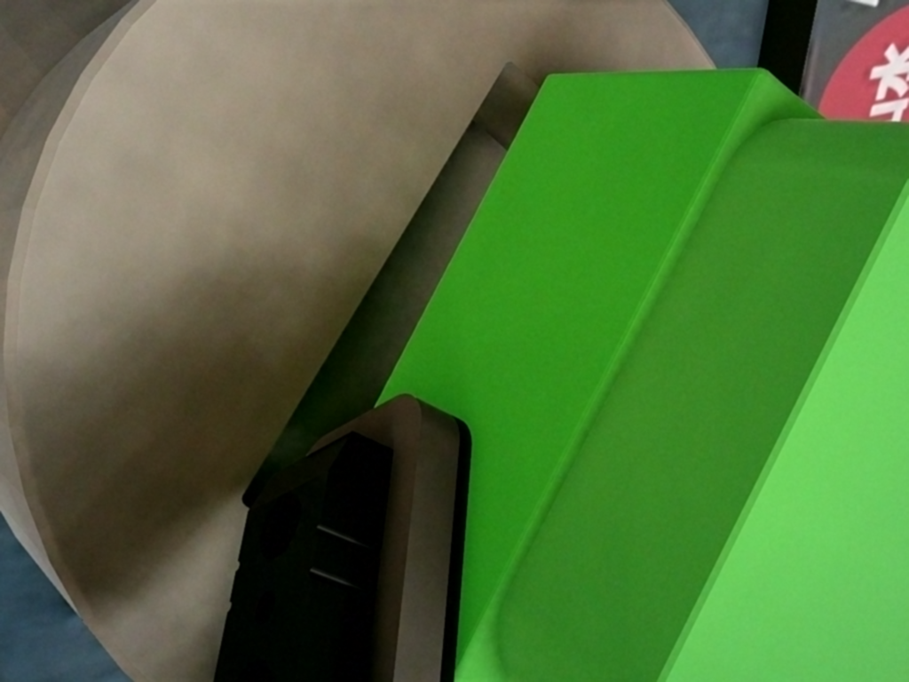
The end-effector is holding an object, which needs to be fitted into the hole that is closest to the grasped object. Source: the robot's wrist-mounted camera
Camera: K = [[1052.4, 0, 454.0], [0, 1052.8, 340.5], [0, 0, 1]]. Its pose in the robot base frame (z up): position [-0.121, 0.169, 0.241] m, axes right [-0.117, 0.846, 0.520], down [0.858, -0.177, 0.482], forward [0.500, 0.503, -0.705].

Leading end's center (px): [520, 354]
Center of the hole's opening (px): [481, 343]
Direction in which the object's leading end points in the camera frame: [-0.49, -0.20, 0.85]
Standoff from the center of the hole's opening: 9 mm
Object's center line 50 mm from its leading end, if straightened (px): [859, 397]
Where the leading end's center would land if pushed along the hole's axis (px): [483, 350]
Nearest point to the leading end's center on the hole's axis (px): [518, 347]

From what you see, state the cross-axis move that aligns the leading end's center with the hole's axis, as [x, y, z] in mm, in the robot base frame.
[-0.8, -0.1, -0.4]

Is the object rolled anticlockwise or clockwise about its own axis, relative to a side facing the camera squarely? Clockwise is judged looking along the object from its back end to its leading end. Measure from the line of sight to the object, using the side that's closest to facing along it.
Clockwise

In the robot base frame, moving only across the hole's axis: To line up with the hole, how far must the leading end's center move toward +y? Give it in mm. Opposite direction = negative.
0

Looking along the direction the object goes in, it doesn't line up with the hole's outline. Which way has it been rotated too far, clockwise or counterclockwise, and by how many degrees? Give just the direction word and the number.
counterclockwise 8

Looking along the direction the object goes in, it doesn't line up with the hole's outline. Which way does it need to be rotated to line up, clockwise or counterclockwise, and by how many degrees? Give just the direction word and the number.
clockwise 8

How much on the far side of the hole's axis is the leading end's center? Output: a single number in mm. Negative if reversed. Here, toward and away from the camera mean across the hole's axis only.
0

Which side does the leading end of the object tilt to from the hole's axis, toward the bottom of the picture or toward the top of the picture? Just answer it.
Up

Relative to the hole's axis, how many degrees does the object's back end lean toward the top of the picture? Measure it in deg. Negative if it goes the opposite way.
-8

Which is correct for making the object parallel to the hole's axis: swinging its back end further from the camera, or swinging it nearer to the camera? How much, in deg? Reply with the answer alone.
Further, 1 deg
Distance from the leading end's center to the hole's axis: 1 mm
